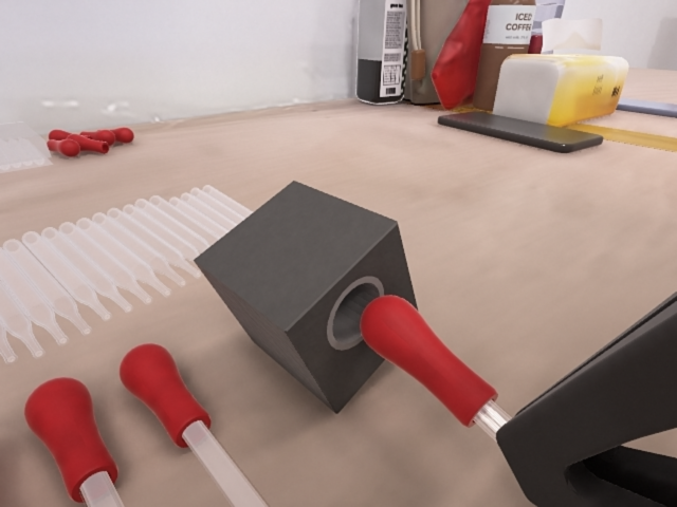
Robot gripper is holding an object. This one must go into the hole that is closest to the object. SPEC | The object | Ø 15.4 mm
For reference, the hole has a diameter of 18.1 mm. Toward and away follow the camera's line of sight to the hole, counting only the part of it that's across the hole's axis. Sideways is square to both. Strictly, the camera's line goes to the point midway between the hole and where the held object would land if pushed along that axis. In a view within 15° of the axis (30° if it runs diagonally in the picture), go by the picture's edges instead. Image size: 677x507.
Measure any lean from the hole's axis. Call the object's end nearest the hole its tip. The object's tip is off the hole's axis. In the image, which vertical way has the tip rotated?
Up
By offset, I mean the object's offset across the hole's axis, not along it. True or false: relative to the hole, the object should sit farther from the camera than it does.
False
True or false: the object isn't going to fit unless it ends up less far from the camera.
True
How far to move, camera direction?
1.7 mm toward the camera.
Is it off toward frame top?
Yes
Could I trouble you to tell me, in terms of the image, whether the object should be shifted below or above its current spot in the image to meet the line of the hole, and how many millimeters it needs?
Below, 3.3 mm
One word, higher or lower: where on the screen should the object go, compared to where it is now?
lower
